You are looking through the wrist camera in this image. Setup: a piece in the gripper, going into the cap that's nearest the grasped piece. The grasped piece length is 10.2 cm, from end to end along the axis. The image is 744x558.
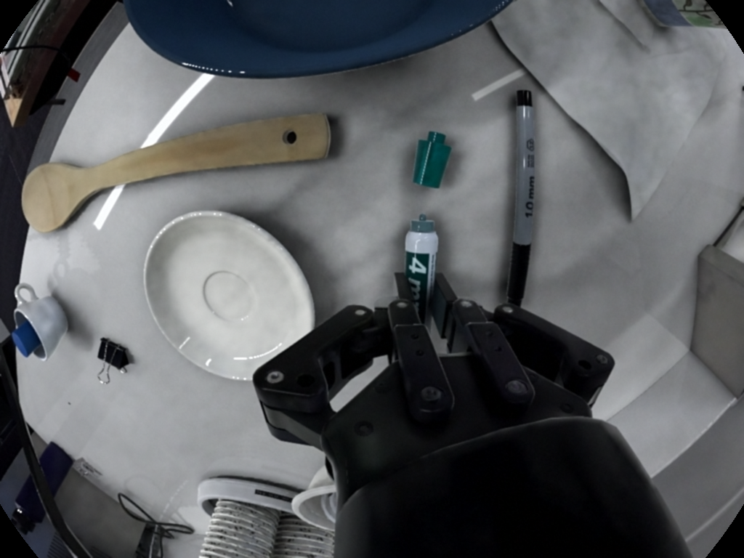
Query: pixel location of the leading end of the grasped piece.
(422, 213)

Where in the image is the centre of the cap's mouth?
(425, 184)

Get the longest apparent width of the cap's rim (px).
26 px

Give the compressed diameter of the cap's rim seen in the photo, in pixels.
2 px

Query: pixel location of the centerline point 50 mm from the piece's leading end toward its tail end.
(418, 302)

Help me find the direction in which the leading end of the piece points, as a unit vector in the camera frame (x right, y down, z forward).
[0.01, -0.96, -0.28]

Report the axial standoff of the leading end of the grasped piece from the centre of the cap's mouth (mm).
15.4 mm

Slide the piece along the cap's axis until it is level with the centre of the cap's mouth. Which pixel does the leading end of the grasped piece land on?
(429, 185)

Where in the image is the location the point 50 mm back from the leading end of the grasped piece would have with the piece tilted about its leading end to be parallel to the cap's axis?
(402, 295)

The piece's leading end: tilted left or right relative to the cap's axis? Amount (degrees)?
Left, 12°

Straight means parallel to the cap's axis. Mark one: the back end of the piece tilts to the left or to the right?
right

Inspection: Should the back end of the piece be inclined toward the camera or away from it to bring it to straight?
The back end should be inclined 7° away from the camera.

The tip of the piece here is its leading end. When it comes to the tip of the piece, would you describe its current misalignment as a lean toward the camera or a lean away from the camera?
Away

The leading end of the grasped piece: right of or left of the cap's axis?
Right

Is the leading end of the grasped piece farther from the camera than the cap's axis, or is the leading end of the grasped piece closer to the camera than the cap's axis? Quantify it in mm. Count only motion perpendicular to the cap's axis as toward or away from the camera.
Hard to tell from this view: somewhere between 19.0 mm closer and 7.0 mm farther. A closer look or another angle would help.
